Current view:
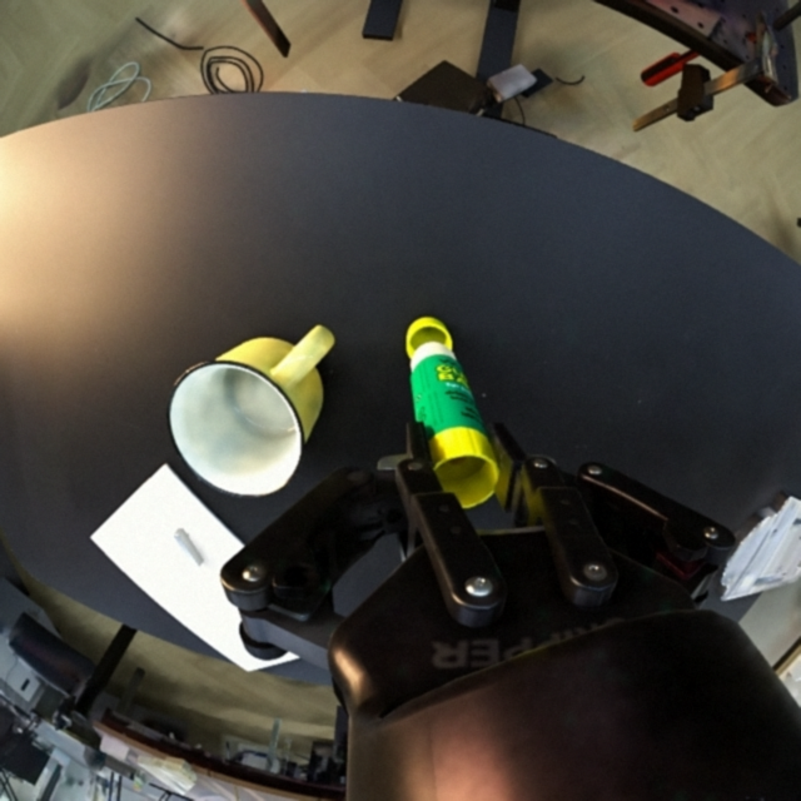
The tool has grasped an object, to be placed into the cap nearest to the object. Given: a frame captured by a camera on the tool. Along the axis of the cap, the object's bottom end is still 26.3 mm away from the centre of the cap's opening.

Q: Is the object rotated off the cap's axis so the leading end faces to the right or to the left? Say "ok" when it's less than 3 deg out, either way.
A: left

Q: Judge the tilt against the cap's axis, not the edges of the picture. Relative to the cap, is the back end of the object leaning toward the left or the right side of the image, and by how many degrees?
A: Toward the right side, 4 degrees

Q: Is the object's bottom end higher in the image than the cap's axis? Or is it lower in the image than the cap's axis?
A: lower

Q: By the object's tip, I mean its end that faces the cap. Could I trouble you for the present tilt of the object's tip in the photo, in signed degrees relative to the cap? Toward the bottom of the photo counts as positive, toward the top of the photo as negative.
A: -10°
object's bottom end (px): x=432, y=360
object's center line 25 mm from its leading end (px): x=437, y=379
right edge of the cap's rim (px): x=449, y=346
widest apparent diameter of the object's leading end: 40 px
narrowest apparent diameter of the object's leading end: 36 px
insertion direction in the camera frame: [0.03, -0.36, 0.93]
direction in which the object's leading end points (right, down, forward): [-0.04, -0.51, 0.86]
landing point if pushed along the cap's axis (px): x=430, y=349
